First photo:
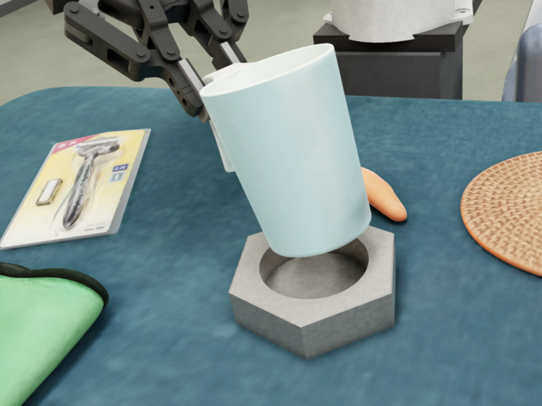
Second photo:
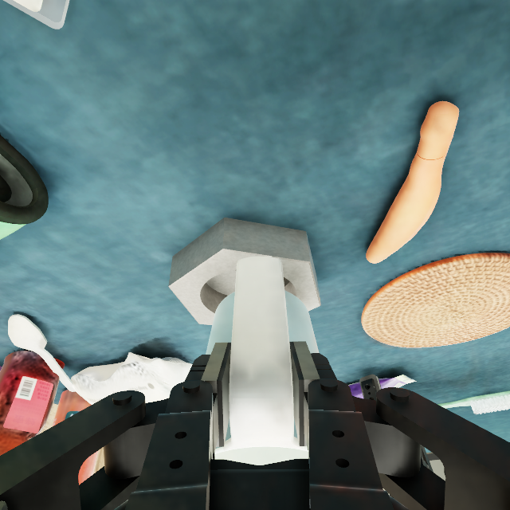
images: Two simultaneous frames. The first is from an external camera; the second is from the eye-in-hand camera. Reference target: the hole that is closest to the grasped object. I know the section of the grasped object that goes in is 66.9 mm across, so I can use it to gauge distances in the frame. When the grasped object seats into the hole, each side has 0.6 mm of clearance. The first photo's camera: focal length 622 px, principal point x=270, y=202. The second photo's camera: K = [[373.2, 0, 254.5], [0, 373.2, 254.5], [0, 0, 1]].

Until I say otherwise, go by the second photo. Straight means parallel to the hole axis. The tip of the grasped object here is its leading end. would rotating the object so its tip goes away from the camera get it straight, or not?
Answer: no

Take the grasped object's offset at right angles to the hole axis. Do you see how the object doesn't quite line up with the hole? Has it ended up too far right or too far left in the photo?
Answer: It's ended up too far right.
